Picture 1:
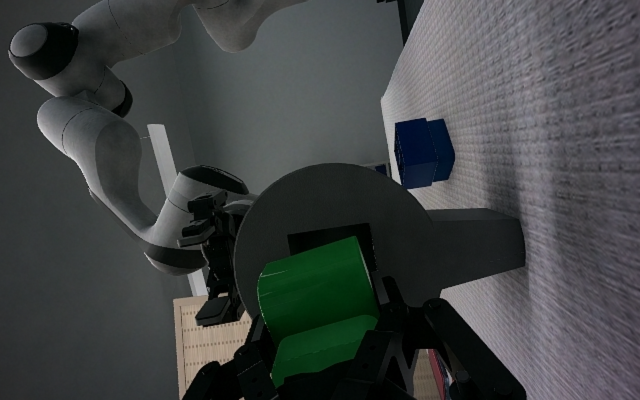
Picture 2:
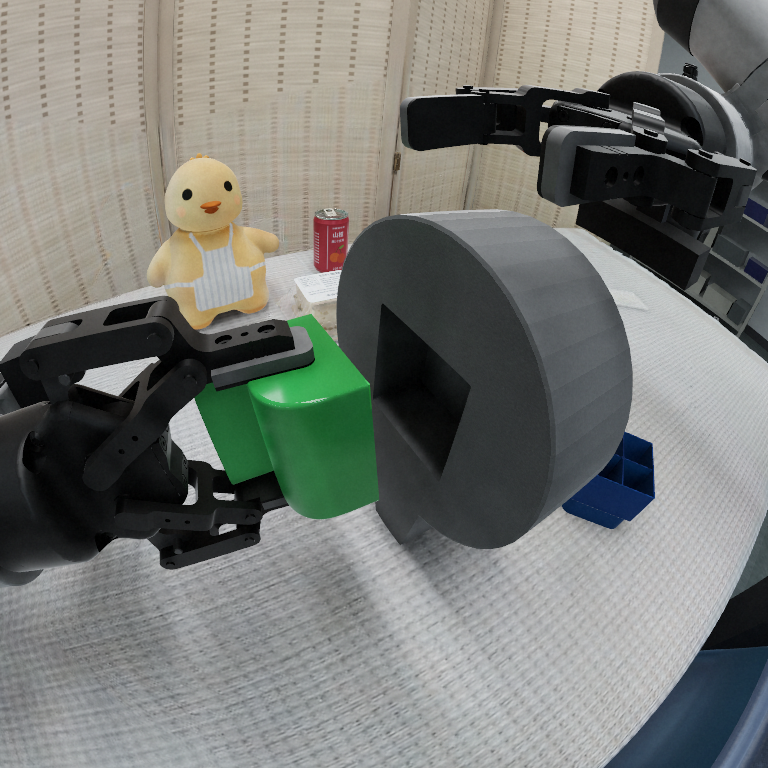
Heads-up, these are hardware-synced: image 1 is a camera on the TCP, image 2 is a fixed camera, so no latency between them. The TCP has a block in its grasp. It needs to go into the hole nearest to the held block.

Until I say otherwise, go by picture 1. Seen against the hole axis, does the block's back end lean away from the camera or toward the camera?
Away

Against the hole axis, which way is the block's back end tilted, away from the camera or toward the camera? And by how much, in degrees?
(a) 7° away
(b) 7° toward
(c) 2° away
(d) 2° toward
c

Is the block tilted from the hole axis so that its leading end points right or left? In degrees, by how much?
5° left

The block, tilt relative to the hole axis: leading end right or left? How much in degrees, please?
5° left

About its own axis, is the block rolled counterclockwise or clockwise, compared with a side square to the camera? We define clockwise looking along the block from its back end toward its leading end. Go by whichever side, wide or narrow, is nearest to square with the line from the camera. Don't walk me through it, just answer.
Counterclockwise

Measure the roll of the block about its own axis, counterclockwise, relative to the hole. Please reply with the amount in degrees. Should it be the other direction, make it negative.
9

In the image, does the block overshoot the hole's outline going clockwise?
No.

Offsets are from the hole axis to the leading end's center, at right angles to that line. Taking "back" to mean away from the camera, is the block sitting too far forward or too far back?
too far back

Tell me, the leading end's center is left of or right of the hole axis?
Left

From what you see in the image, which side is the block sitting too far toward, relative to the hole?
The left
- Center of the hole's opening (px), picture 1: [334, 269]
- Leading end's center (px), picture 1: [325, 292]
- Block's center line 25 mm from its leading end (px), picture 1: [324, 312]
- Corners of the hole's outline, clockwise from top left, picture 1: [286, 234], [369, 222], [382, 304], [301, 313]
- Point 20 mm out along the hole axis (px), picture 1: [332, 278]
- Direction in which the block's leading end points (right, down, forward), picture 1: [0.05, -0.17, 0.98]
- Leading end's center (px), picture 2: [343, 405]
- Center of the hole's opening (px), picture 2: [411, 394]
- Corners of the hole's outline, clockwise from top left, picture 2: [381, 302], [471, 386], [439, 482], [372, 399]
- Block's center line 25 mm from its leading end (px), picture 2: [288, 423]
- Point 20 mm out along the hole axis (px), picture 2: [374, 408]
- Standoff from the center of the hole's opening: 33.7 mm
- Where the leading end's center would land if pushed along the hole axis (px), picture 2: [407, 382]
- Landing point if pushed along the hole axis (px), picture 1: [330, 275]

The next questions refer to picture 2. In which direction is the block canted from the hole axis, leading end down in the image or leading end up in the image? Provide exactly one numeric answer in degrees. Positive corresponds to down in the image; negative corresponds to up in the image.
1
